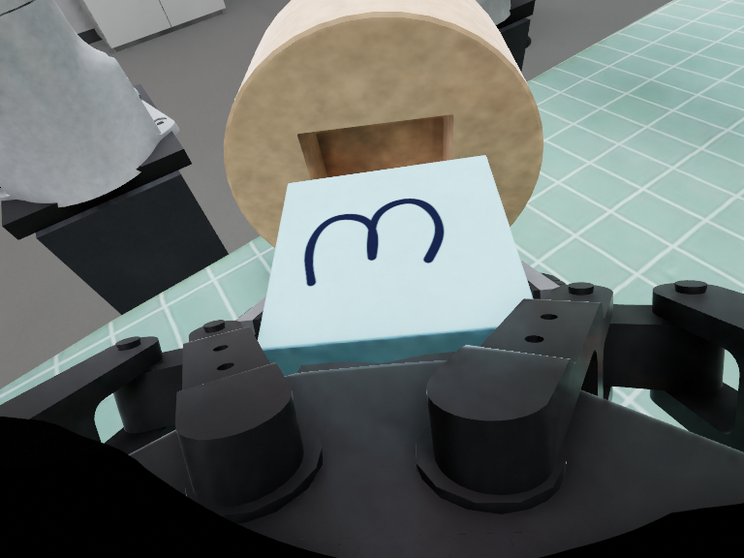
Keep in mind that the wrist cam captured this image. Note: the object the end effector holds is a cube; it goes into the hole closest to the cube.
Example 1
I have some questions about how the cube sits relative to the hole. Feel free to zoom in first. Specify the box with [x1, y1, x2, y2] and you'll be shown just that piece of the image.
[240, 10, 670, 440]
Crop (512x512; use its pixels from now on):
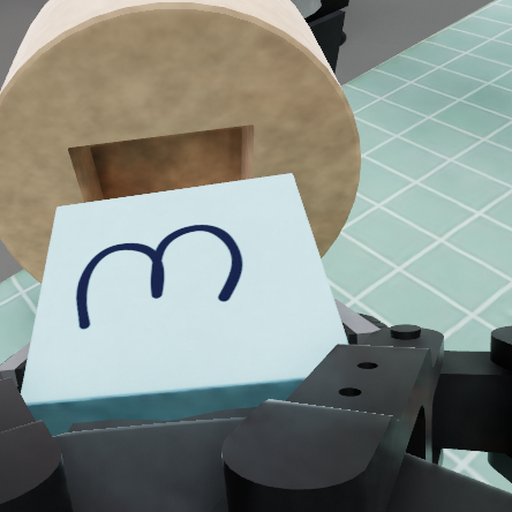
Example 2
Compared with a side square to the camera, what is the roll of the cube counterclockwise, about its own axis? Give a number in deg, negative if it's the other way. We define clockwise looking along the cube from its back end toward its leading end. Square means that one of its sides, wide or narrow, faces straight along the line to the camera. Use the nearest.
3.9
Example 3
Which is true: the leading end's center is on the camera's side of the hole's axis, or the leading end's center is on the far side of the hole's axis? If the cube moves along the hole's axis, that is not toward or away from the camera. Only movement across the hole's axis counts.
Camera's side
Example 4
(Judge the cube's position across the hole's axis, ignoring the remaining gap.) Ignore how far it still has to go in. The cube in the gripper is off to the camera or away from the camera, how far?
To the camera, 11 mm.
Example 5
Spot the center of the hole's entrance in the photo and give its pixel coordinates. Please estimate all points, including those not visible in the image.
(169, 212)
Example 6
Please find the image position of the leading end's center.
(184, 273)
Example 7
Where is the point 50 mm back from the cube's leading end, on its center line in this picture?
(193, 402)
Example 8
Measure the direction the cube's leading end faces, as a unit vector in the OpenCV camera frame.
[-0.01, -0.78, 0.62]
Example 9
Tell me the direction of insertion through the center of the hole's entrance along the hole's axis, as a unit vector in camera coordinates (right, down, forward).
[0.00, -0.78, 0.62]
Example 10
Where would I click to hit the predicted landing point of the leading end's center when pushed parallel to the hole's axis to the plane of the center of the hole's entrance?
(180, 190)
